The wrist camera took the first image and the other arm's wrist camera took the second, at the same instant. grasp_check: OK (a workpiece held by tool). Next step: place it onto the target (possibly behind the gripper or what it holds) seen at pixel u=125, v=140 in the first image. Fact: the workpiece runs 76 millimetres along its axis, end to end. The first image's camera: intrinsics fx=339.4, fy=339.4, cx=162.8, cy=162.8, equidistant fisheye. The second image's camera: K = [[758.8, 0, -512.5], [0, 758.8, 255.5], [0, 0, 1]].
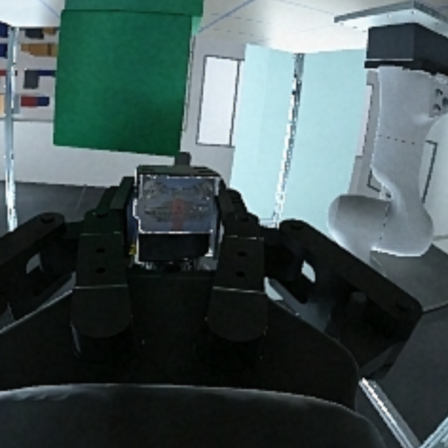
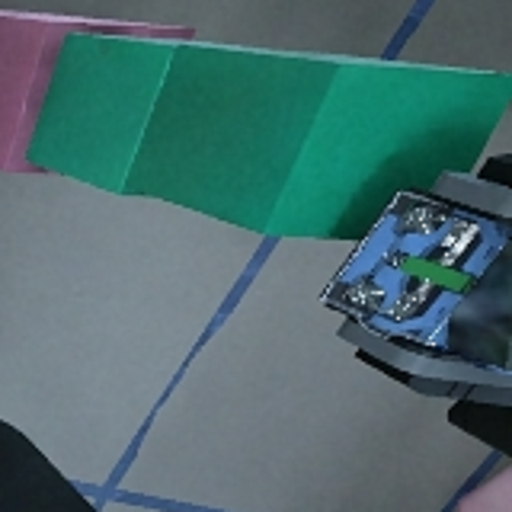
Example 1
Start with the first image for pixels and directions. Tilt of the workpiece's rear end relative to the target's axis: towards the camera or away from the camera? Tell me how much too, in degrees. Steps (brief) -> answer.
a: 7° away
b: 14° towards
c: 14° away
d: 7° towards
Leading end at (176, 169)
30 mm back along its center line: (173, 235)
If it were straight, that would be at (169, 232)
The difference has a component of 3.5 px towards the camera
At about 0.96 px/mm, that's 3.5 / 0.96 = 3.6 mm
Its rear end leans asin(3.6 / 30) = 7° that way, so its leading end points away from the camera
So: d

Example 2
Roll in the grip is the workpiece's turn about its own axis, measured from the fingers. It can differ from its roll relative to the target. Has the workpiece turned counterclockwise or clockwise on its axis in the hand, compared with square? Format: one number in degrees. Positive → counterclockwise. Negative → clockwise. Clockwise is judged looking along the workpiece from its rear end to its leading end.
-7

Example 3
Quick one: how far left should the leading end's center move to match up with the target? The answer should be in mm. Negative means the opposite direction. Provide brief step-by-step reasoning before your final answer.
Leading end at (176, 169), target at (125, 140)
Gap along the axis ≈ 10.6 mm
Pushed straight on, it lands at (178, 145)
Its miss has a component of 53.8 px right
Scale that way ≈ 2.36 px/mm
Offset = 53.8 / 2.36 = 22.8 mm
So: 22.8

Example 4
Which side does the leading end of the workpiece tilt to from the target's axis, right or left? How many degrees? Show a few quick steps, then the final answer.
Leading end at (176, 169)
30 mm back along its center line: (173, 235)
If it were straight, that would be at (169, 232)
The difference has a component of 3.1 px right
At about 2.2 px/mm, that's 3.1 / 2.2 = 1.4 mm
Its rear end leans asin(1.4 / 30) = 3° that way, so its leading end points left
So: 3° left

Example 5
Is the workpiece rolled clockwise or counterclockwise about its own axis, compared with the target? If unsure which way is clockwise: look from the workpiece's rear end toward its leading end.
Clockwise
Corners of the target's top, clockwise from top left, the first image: (51, 145), (87, 128), (181, 136), (179, 158)
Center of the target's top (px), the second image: (390, 158)
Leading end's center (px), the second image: (391, 252)
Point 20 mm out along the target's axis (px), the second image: (481, 179)
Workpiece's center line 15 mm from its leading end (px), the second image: (463, 277)
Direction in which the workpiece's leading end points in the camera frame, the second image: [-0.12, -0.42, 0.90]
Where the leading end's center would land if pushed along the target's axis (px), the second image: (348, 238)
